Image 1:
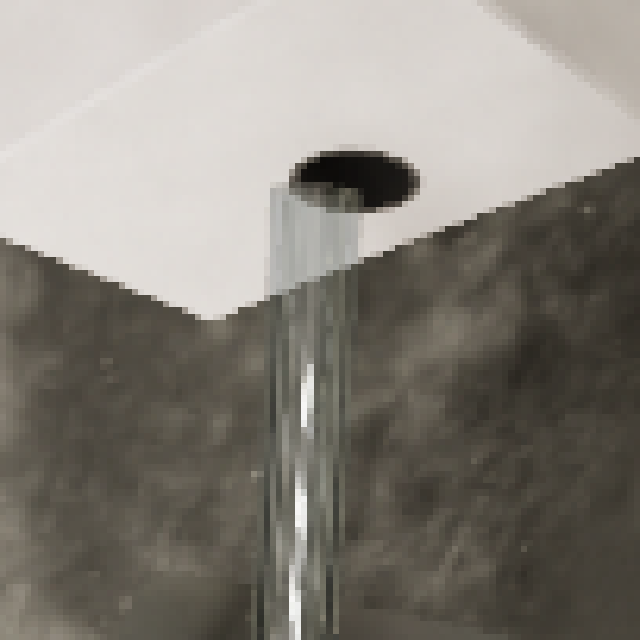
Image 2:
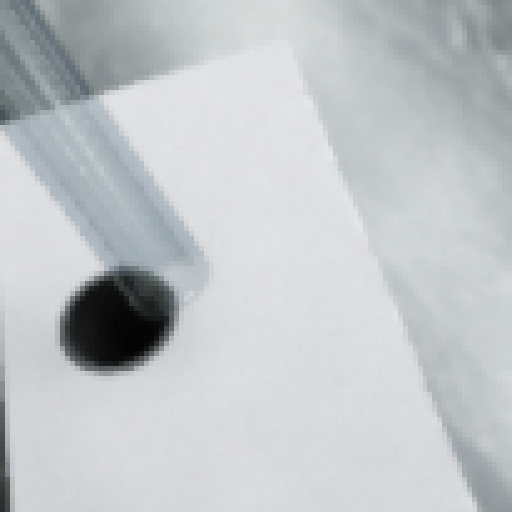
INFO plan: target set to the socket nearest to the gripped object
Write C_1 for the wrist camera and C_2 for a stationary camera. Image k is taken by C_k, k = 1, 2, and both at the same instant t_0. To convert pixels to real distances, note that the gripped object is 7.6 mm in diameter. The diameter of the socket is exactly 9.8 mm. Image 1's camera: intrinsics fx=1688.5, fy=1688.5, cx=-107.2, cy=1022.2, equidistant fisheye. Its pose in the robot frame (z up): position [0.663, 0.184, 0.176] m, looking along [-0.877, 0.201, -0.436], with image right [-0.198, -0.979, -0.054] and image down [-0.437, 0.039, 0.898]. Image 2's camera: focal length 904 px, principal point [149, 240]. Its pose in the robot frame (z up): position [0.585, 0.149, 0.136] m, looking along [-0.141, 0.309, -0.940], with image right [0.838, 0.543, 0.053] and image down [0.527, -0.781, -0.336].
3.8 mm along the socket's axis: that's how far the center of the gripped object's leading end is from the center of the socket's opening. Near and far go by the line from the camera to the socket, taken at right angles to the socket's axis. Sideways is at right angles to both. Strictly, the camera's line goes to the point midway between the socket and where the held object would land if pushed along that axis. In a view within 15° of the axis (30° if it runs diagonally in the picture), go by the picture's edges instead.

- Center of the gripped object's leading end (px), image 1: [315, 188]
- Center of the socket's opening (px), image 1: [355, 181]
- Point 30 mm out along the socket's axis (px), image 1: [362, 503]
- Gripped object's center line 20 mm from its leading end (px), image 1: [306, 424]
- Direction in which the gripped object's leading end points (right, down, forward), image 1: [0.02, -0.93, -0.37]
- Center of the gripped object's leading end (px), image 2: [174, 287]
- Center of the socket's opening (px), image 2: [117, 319]
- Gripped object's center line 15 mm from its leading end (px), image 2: [82, 157]
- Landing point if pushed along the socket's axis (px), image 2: [183, 310]
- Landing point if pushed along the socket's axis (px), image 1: [314, 150]
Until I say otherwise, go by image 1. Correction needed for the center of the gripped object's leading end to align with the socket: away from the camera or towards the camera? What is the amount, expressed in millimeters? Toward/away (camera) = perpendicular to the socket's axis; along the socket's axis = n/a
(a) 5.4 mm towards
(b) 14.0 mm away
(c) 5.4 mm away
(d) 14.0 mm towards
c
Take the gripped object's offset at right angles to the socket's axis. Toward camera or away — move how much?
5.4 mm away from the camera.
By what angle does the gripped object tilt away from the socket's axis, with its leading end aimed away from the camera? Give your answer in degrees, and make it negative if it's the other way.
-23
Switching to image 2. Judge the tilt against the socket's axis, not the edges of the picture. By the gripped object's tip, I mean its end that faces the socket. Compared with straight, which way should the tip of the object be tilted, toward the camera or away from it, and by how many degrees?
Away from the camera, 21°
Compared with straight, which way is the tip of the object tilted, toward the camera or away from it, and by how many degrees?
Toward the camera, 21°
